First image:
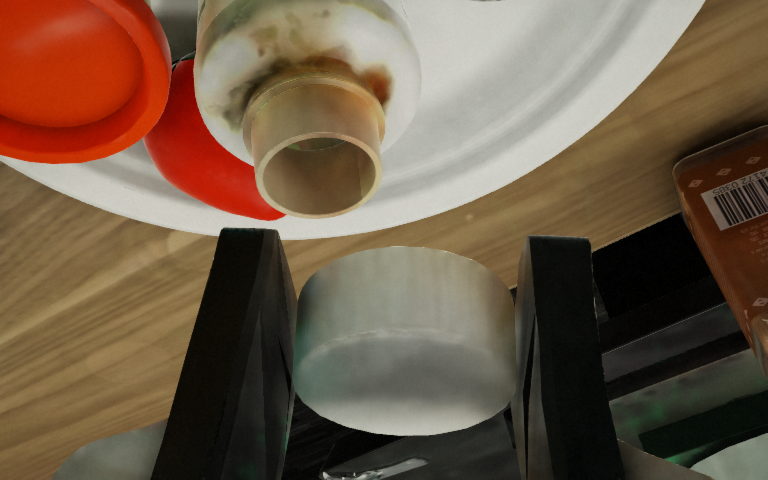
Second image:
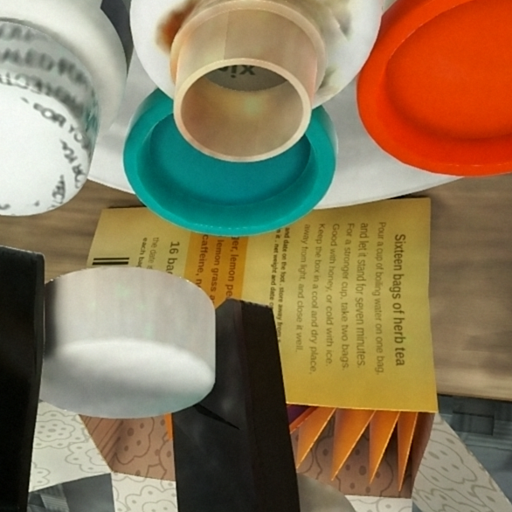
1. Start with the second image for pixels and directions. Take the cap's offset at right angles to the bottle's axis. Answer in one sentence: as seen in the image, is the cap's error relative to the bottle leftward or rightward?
Its error is leftward.

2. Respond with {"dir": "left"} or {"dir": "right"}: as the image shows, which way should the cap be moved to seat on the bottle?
{"dir": "right"}

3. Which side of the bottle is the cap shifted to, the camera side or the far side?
The far side, 7.9 mm.

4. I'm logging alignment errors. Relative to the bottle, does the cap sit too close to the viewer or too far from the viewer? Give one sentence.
It sits too far from the viewer.

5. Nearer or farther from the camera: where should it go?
nearer

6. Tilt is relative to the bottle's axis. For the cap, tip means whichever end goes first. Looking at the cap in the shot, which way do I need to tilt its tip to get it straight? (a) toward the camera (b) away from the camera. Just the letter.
b

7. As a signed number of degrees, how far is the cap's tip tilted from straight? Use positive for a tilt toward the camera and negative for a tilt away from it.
+4°

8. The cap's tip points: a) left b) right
a

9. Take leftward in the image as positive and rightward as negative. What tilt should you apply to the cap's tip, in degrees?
-9°
